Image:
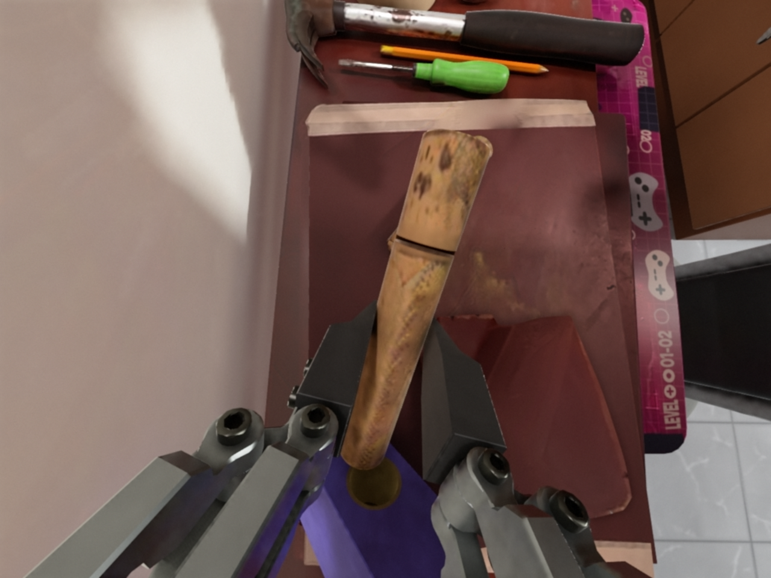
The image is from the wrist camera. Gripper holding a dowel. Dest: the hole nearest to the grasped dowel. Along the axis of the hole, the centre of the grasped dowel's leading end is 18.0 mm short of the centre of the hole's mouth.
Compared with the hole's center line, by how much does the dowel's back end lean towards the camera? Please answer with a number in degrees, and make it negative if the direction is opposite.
1
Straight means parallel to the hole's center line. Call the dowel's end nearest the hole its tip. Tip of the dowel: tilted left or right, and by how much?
Left by 8°
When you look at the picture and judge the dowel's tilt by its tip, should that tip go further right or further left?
The tip should go further right.
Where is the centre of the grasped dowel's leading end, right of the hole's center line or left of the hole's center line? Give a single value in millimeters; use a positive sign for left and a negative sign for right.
8.0
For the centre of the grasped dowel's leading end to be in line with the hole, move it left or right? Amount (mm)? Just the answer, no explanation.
right, 8.0 mm
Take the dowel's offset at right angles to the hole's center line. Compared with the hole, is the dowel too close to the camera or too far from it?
Too far
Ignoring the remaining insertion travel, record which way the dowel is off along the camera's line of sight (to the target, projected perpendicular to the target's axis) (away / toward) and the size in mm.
Away, 1.4 mm
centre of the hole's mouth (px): (374, 479)
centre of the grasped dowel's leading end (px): (362, 447)
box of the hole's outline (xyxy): [349, 456, 398, 505]
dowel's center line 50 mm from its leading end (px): (387, 364)
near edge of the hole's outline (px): (371, 505)
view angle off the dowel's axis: 41°
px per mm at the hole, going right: 1.9
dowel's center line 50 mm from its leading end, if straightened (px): (371, 360)
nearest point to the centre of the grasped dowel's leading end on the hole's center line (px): (377, 452)
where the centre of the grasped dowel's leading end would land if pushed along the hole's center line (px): (359, 474)
